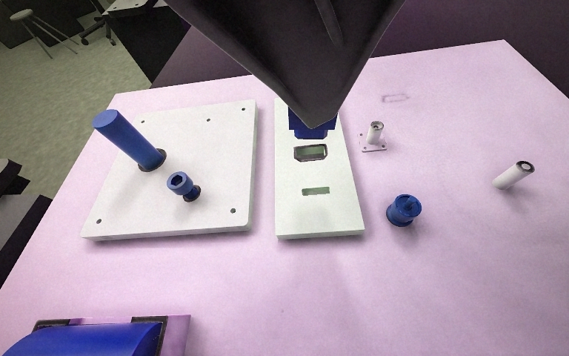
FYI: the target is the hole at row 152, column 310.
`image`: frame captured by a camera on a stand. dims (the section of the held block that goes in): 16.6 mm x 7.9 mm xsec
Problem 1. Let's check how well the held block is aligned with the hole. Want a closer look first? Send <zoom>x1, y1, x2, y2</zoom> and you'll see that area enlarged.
<zoom>280, 90, 390, 200</zoom>
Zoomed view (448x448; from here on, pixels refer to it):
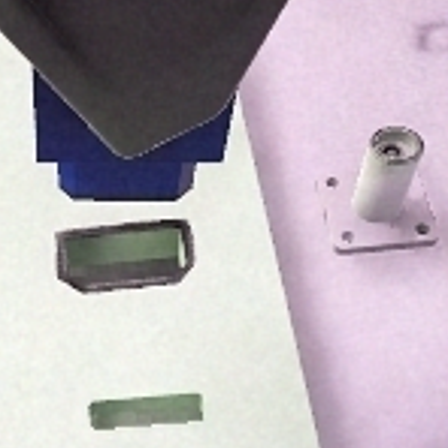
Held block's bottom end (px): (124, 177)
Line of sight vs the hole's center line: 38°
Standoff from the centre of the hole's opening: 34 mm
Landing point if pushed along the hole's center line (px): (130, 323)

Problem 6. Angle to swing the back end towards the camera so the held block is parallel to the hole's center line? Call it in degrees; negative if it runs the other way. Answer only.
0

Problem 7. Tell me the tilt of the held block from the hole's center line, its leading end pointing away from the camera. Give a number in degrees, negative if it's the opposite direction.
0

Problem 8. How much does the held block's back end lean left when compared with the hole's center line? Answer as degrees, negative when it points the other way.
-4

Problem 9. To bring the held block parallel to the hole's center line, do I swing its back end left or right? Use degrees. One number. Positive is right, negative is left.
-4

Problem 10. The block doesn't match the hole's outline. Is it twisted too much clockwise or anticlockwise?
clockwise

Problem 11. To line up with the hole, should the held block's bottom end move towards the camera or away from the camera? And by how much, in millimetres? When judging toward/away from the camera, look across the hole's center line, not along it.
Away, 14 mm

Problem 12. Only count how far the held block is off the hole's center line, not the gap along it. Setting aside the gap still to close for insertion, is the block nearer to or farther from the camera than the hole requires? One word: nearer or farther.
nearer
